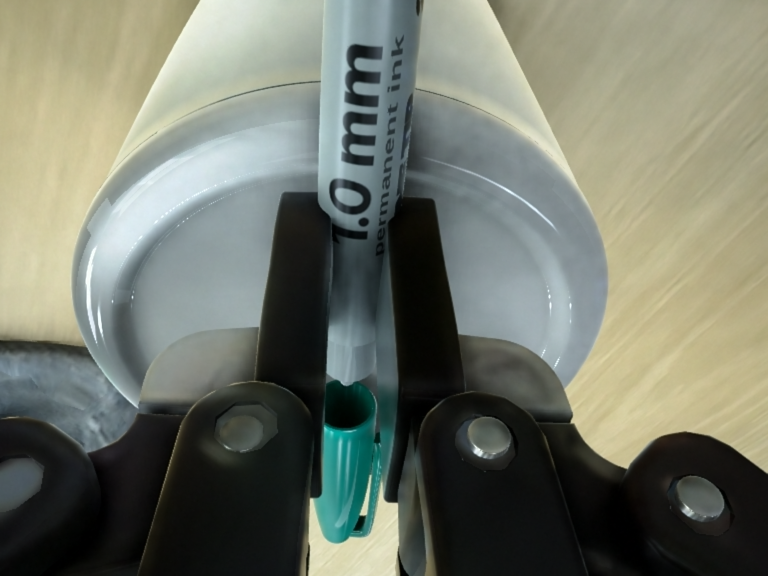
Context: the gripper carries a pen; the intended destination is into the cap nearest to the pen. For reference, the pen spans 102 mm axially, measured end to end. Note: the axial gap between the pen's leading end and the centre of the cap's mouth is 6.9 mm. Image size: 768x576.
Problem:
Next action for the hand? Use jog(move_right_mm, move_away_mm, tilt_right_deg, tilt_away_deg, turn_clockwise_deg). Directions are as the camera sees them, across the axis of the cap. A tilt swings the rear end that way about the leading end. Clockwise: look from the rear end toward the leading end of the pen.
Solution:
jog(-0.3, 0.3, 0, 2, 0)
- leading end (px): (347, 382)
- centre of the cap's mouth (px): (344, 404)
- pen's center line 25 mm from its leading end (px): (353, 286)
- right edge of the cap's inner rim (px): (373, 405)
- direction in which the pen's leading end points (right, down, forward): [-0.08, 0.69, 0.72]
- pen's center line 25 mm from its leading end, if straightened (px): (352, 282)
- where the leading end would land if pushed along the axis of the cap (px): (345, 405)
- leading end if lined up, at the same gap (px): (345, 381)
